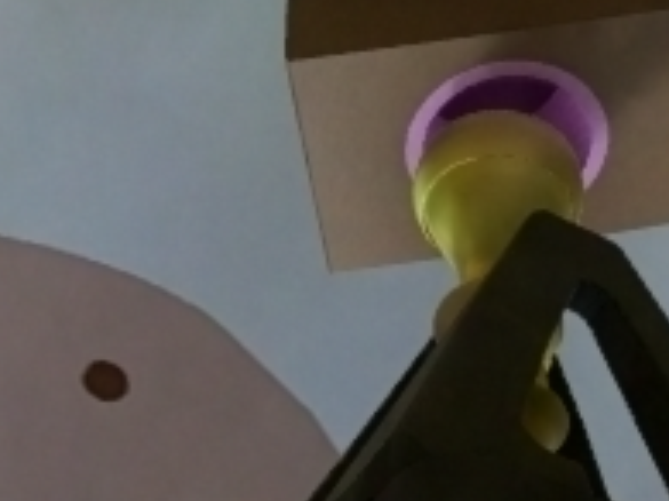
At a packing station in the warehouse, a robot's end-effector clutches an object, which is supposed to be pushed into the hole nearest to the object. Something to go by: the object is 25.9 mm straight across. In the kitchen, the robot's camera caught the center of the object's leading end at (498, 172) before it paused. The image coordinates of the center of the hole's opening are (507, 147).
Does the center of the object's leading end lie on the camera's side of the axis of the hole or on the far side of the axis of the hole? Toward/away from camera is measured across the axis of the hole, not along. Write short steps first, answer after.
Leading end at (498, 172), hole at (507, 147)
Gap along the axis ≈ 2.9 mm
Pushed straight in, it lands at (496, 161)
Its miss has a component of 11.4 px away from the camera
Scale that way ≈ 5.15 px/mm
Offset = 11.4 / 5.15 = 2.2 mm
Answer: Far side

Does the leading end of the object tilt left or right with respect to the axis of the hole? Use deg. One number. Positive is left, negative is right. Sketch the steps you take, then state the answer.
Leading end at (498, 172)
10 mm back along its center line: (498, 214)
If it were straight, that would be at (506, 213)
The difference has a component of 8.4 px left
At about 6.77 px/mm, that's 8.4 / 6.77 = 1.2 mm
Its tail end leans asin(1.2 / 10) = 7° that way, so its leading end points right
Answer: -7

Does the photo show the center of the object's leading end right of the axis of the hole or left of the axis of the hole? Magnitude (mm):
Left, 2.2 mm
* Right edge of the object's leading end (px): (579, 161)
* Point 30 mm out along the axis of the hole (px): (536, 274)
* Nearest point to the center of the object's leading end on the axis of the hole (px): (510, 158)
